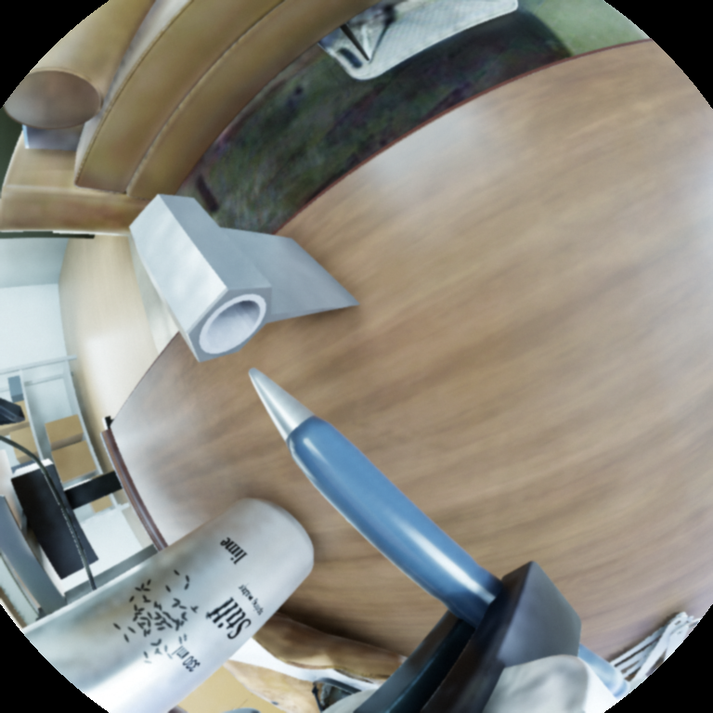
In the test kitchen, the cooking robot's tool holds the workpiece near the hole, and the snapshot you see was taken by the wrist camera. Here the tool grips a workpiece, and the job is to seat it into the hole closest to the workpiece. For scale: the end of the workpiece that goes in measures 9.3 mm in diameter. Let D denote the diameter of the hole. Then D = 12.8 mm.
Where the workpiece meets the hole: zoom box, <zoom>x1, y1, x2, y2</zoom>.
<zoom>170, 220, 400, 450</zoom>
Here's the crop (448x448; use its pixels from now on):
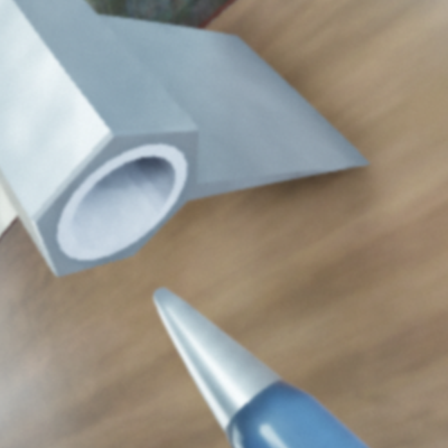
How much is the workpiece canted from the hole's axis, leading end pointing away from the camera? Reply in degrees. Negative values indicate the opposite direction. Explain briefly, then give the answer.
Leading end at [156, 290]
10 mm back along its center line: [219, 366]
If it were straight, that would be at [219, 368]
The difference has a component of 1.7 px toward the camera
At about 2.52 px/mm, that's 1.7 / 2.52 = 0.7 mm
Its tail end leans asin(0.7 / 10) = 4° that way, so its leading end points away from the camera
Final answer: 4
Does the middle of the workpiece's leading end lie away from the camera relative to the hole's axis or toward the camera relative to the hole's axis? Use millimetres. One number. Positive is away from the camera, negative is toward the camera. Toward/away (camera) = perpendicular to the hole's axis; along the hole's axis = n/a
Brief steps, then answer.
Leading end at [156, 290], hole at [124, 205]
Gap along the axis ≈ 9.4 mm
Pushed straight in, it lands at [106, 223]
Its miss has a component of 3.3 px away from the camera
Scale that way ≈ 4.97 px/mm
Offset = 3.3 / 4.97 = 0.7 mm
Final answer: 0.7
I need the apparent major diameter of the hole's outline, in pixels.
126 px
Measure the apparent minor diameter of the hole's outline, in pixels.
65 px
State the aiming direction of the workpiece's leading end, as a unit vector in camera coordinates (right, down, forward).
[-0.69, -0.68, 0.26]
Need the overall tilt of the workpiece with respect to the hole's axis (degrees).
4°
